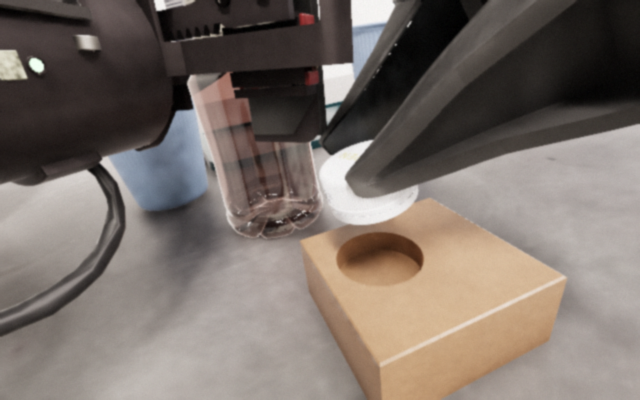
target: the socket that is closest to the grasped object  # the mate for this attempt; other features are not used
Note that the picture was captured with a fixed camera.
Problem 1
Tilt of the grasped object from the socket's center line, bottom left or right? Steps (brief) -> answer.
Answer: Bottom at [373, 197]
10 mm back along its center line: [366, 172]
If it were straight, that would be at [371, 170]
The difference has a component of 5.8 px left
At about 3.09 px/mm, that's 5.8 / 3.09 = 1.9 mm
Its top leans asin(1.9 / 10) = 11° that way, so its bottom points right
So: Right

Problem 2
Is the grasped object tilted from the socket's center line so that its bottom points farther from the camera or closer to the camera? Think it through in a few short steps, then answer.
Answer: If it were straight, the grasped object would be seen about 62° from end-on
It's seen about 58° from end-on
Its top leans 62 - 58 = 4° closer to the camera, so its bottom points farther from the camera
So: Farther
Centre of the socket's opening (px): [378, 256]
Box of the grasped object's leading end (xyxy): [331, 174, 418, 225]
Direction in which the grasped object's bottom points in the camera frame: [0.32, 0.82, 0.48]
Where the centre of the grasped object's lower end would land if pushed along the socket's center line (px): [376, 257]
